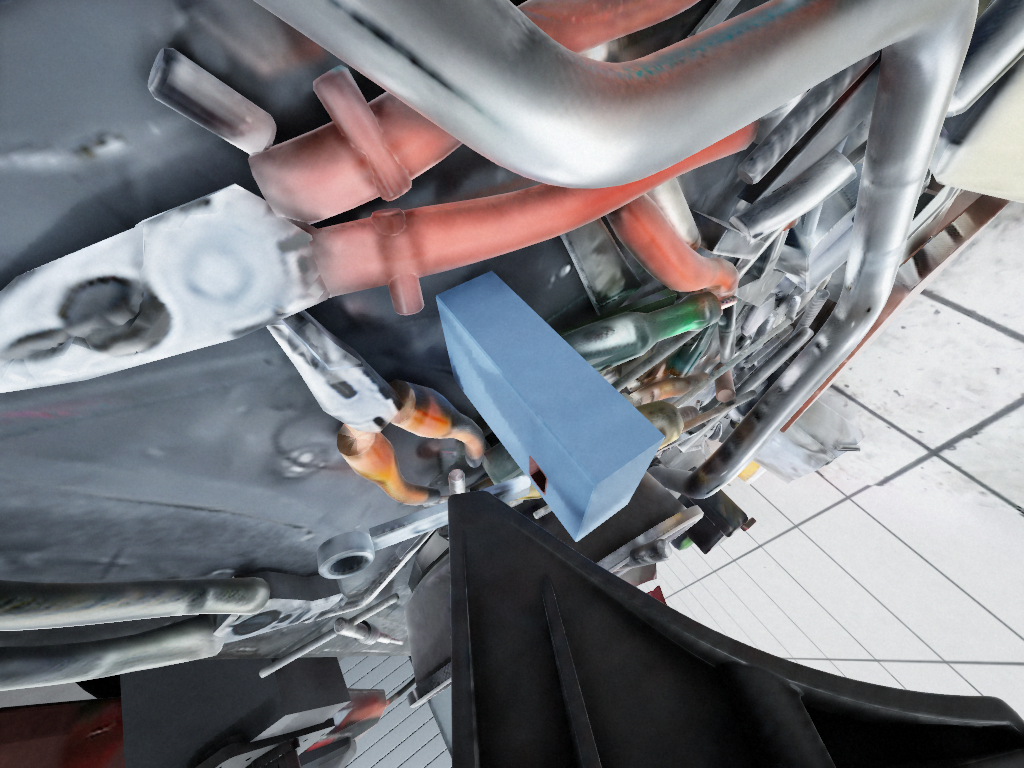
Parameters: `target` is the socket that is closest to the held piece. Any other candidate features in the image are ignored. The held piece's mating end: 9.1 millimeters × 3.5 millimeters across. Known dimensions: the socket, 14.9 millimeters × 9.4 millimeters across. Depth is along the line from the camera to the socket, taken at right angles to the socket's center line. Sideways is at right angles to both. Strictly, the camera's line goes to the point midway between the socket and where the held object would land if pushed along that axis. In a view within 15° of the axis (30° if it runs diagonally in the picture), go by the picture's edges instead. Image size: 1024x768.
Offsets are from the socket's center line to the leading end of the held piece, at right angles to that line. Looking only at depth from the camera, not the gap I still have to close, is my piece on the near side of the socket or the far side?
It's on the near side.
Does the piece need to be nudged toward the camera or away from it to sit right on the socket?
Away from it
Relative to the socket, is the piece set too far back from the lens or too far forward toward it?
Too far forward toward the lens, 7.9 mm.
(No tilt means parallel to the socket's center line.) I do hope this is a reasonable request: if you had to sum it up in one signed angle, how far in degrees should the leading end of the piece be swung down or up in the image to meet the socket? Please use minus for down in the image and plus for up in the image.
+12.6°
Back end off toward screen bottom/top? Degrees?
Toward screen top, 12.6°
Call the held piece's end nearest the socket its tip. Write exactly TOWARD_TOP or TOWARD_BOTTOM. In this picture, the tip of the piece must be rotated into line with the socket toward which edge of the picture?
TOWARD_TOP
